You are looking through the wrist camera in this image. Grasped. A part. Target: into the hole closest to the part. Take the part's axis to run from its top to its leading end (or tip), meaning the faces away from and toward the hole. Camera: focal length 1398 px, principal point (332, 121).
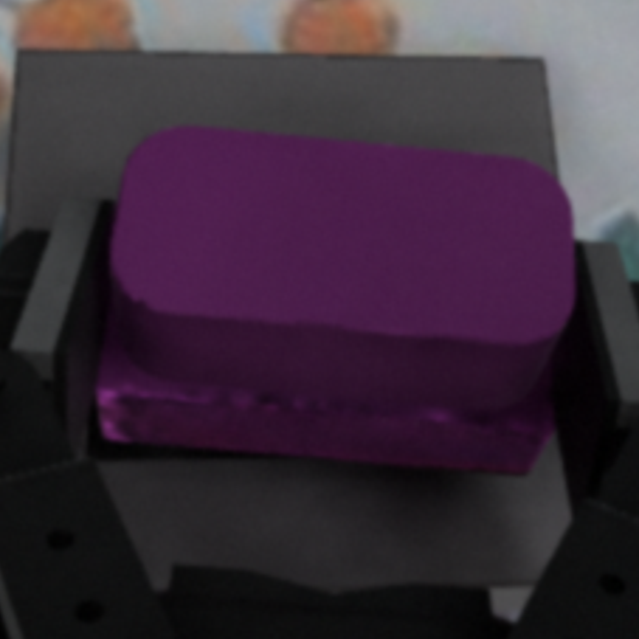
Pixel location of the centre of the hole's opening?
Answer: (297, 348)
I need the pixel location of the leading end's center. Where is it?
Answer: (323, 357)
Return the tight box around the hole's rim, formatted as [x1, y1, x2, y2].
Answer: [80, 246, 513, 461]
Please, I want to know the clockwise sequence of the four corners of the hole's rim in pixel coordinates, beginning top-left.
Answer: (89, 246), (493, 246), (513, 454), (80, 461)
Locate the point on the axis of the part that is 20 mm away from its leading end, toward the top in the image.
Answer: (333, 301)
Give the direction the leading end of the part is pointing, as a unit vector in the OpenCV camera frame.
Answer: [-0.08, 0.54, 0.84]
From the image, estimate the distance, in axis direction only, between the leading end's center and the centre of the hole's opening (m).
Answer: 0.0049
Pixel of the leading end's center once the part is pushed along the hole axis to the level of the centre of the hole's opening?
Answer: (320, 367)
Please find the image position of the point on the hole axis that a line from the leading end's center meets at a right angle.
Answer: (300, 338)
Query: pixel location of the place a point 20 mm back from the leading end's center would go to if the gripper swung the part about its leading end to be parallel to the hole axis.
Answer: (337, 315)
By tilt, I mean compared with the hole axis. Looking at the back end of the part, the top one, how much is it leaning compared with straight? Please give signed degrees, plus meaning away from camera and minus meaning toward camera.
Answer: +5°
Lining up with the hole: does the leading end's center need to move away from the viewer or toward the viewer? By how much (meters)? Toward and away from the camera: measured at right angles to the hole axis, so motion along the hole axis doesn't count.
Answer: 0.0019 m away
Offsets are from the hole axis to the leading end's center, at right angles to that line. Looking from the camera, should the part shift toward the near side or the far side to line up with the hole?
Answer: Far side
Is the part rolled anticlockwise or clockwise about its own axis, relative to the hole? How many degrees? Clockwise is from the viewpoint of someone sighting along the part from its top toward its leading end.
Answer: 7° clockwise
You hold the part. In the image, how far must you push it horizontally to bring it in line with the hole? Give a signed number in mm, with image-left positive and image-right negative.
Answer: +4.3 mm
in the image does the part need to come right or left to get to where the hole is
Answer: left
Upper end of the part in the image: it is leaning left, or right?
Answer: left
